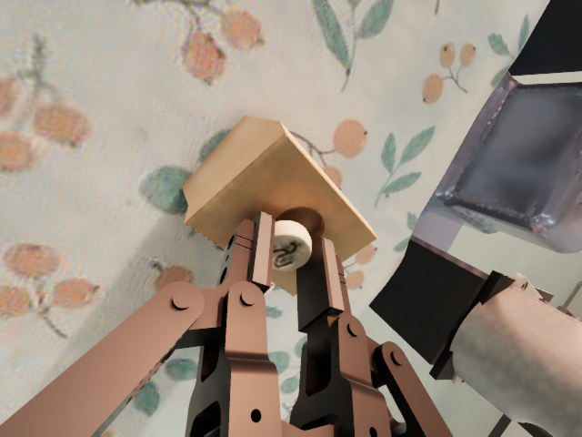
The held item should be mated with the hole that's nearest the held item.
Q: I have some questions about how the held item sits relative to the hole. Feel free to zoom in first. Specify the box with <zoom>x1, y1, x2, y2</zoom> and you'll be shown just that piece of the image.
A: <zoom>230, 160, 380, 310</zoom>
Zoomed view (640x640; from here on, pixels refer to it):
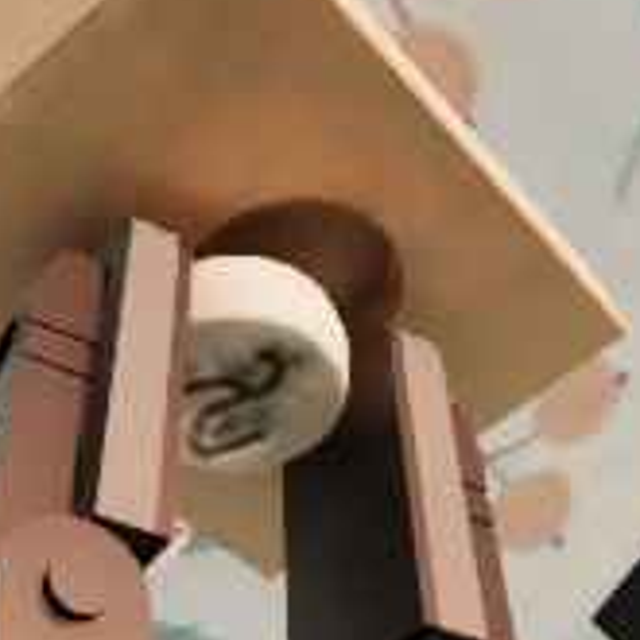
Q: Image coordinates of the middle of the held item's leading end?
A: (233, 335)
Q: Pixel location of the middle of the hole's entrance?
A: (289, 297)
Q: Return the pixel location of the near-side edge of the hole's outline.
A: (266, 203)
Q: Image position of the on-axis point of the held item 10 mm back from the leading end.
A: (236, 398)
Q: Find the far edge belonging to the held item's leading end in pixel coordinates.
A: (255, 409)
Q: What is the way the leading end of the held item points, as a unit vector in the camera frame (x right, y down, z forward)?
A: [-0.05, -0.60, 0.80]
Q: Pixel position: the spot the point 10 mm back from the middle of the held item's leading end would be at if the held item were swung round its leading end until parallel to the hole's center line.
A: (247, 395)
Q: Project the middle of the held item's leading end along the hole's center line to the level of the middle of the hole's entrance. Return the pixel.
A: (225, 304)
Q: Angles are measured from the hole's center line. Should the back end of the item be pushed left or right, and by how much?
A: Right, 7°
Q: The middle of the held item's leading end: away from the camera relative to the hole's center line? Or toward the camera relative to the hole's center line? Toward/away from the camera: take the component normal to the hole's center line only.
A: toward
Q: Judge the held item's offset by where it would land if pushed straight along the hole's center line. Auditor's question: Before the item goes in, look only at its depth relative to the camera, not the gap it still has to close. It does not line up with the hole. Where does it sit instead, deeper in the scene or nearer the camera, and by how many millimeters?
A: Nearer the camera, 1.6 mm
